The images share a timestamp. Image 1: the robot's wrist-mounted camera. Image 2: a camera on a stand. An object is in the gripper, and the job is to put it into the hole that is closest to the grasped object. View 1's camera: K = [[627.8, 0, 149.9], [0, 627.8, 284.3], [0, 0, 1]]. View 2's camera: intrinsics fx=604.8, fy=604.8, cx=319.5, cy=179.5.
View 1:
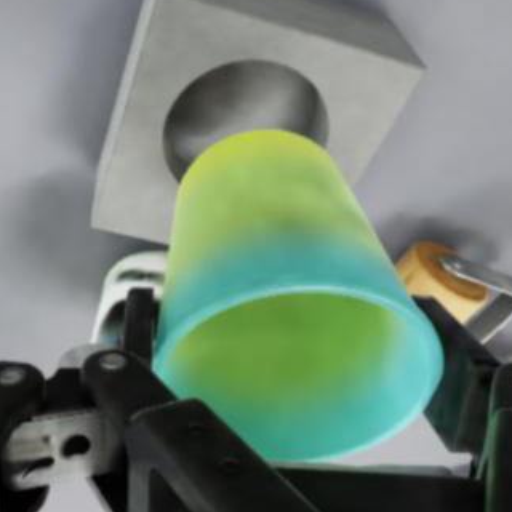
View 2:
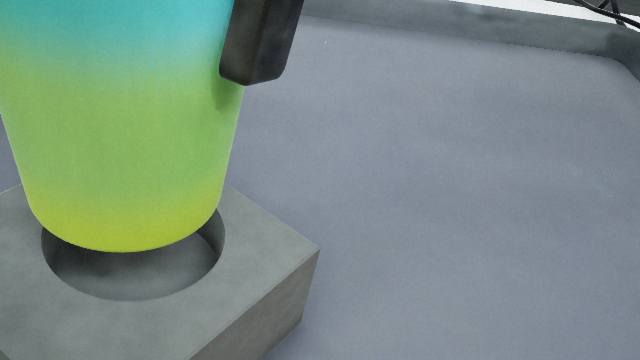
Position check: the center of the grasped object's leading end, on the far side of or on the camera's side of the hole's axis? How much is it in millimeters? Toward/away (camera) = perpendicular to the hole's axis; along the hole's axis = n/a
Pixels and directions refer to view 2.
7 mm to the camera's side

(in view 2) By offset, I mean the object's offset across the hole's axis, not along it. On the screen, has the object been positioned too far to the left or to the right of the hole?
It has been positioned too far to the left.

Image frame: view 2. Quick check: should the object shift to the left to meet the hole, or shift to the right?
It should shift to the right.

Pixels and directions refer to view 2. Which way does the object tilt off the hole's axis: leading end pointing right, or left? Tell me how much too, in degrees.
1° right

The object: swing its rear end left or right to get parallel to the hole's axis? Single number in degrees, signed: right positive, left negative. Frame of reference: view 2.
1
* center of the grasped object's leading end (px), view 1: (258, 199)
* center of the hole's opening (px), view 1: (245, 140)
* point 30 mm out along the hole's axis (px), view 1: (255, 191)
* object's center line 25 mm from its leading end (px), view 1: (266, 249)
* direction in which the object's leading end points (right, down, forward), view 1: [0.03, -0.68, 0.73]
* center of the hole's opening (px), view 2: (136, 231)
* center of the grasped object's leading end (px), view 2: (128, 190)
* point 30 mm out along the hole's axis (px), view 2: (136, 157)
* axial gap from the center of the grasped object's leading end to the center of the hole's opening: 24 mm
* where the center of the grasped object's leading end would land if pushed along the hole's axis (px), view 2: (129, 248)
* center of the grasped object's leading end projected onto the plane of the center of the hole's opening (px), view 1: (249, 158)

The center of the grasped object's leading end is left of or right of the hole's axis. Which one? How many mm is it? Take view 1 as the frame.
0 mm

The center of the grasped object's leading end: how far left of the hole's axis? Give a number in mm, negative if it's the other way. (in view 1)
0
